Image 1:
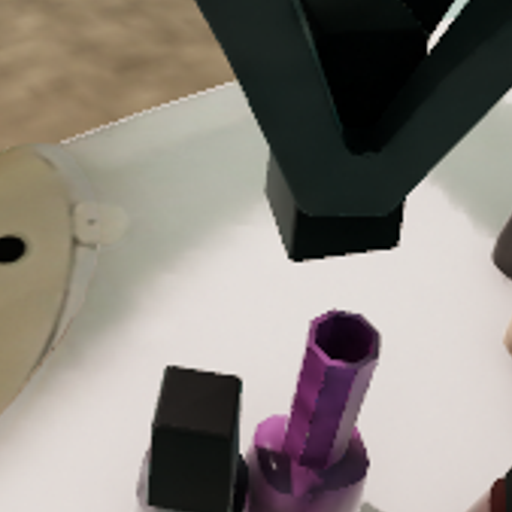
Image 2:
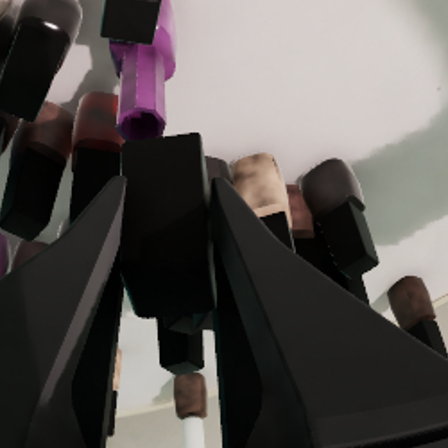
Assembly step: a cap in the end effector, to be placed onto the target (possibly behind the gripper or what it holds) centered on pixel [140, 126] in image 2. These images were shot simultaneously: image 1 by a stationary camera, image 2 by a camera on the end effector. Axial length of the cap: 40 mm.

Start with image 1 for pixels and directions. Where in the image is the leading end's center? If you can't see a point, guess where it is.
x=330, y=215

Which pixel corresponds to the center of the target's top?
x=344, y=338

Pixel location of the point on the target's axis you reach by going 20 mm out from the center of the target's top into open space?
x=366, y=265

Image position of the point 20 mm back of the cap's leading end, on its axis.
x=342, y=121

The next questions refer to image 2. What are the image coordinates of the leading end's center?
x=166, y=168

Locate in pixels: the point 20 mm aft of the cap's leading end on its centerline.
x=168, y=224

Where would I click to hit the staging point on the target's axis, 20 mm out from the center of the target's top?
x=139, y=173

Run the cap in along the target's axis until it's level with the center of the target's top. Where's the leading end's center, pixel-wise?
x=164, y=109

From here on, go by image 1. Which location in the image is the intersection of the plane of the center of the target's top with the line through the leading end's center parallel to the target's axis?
x=308, y=310

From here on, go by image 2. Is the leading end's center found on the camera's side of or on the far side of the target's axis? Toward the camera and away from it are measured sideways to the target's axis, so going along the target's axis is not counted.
camera's side

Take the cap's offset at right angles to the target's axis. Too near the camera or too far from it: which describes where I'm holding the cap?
Too near the camera.

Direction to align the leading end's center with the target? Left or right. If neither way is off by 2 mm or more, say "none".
left

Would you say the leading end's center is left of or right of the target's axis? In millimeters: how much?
7.0 mm right

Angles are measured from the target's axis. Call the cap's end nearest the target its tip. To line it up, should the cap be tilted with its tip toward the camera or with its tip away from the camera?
Tilt it 5° with its tip toward the camera.

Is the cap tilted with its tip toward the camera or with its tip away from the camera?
It's tilted 5° with its tip away from the camera.

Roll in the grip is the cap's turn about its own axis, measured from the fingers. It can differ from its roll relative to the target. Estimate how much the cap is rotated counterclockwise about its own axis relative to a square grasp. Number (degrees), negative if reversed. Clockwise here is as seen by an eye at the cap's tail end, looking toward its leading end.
10
